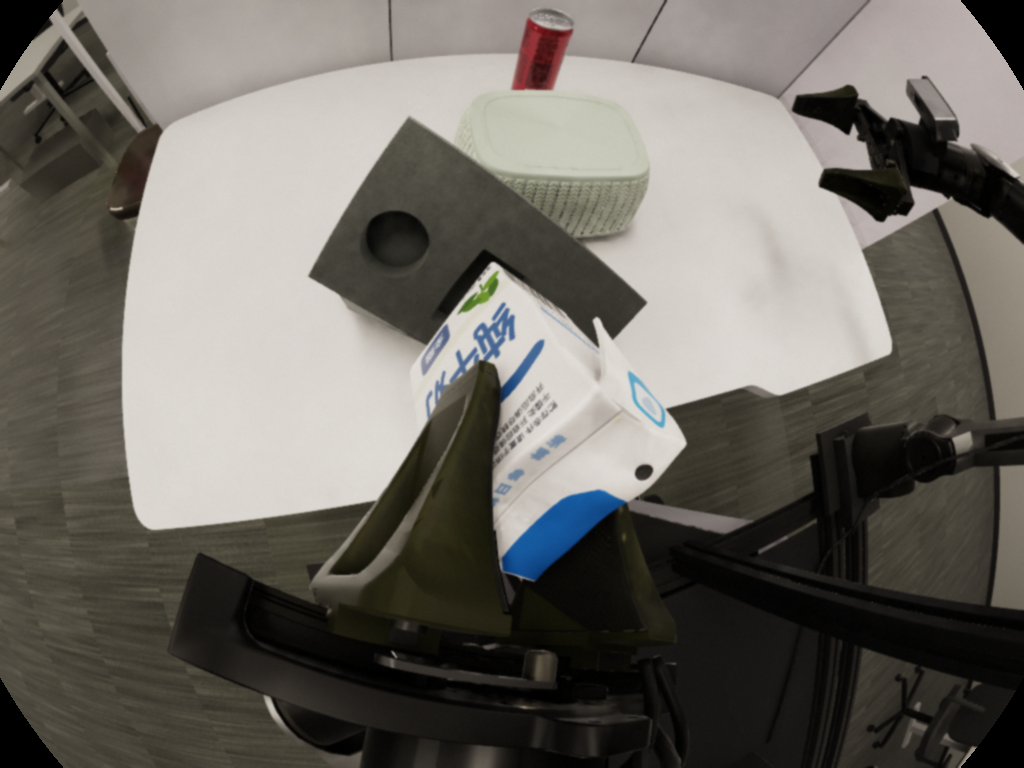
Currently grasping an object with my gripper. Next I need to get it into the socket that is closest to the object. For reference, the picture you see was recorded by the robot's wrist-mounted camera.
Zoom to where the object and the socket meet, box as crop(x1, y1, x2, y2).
crop(190, 200, 730, 740)
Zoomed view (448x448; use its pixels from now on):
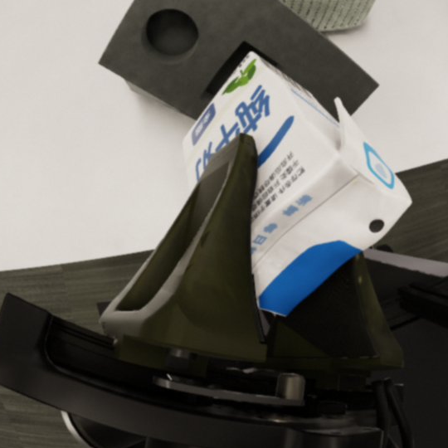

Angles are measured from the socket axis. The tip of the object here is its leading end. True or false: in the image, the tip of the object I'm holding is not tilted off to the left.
False

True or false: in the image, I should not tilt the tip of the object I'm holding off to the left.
True

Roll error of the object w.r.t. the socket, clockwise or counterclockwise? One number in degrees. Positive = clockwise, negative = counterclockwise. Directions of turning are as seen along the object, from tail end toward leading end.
1

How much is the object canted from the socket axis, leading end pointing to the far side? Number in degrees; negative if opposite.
3

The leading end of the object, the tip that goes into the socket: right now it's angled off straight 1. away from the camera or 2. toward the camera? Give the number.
1

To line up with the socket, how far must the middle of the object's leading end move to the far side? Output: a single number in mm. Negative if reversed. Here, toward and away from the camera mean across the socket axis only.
25.8

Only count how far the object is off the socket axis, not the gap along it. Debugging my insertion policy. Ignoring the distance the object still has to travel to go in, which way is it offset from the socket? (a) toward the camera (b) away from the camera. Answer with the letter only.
a
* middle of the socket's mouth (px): (242, 83)
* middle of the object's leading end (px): (245, 114)
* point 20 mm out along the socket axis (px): (244, 92)
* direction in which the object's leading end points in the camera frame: [-0.22, -0.50, 0.84]
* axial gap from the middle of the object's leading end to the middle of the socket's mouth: 104.4 mm
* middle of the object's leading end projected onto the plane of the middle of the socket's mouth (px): (233, 56)
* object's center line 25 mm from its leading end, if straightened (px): (250, 137)
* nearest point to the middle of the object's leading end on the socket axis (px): (257, 149)
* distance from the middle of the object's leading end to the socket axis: 25.9 mm
